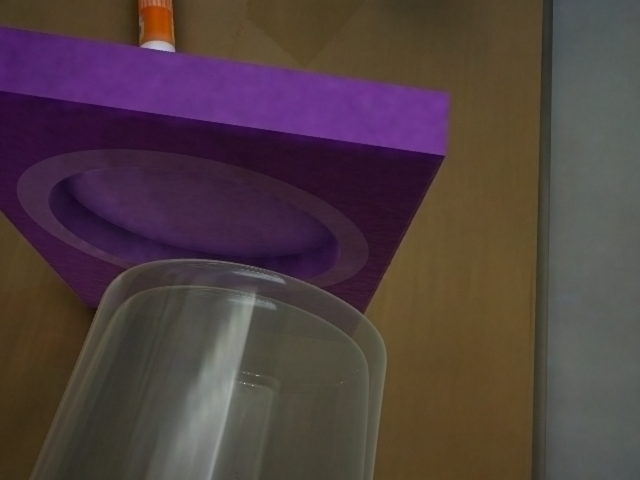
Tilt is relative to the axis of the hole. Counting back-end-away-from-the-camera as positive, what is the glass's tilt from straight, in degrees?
-7 degrees

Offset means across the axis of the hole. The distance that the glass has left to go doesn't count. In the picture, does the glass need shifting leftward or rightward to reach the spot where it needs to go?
It needs shifting leftward.

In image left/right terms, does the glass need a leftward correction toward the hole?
Yes

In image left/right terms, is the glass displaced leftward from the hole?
No

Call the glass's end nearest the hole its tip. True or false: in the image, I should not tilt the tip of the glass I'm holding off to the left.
False
